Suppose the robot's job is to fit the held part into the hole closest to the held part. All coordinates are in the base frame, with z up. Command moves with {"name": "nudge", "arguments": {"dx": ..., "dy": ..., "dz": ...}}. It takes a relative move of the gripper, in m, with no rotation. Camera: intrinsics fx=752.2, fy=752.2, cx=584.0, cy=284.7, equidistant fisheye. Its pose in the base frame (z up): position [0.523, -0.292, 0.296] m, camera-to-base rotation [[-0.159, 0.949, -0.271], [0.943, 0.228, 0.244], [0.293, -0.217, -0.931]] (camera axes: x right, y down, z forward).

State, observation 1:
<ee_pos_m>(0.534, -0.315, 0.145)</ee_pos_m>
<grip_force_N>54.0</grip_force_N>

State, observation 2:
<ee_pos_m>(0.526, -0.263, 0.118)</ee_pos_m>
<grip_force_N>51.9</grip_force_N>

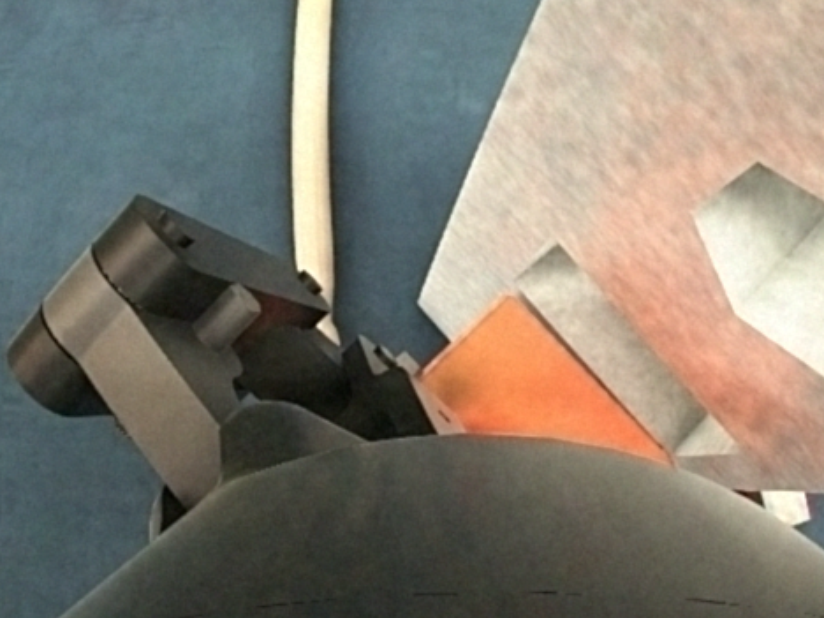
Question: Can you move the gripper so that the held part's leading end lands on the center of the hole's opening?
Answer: {"name": "nudge", "arguments": {"dx": -0.005, "dy": 0.003, "dz": 0.005}}
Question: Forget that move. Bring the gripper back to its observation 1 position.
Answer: {"name": "nudge", "arguments": {"dx": 0.008, "dy": -0.052, "dz": 0.027}}
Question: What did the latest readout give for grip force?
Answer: 51.9 N
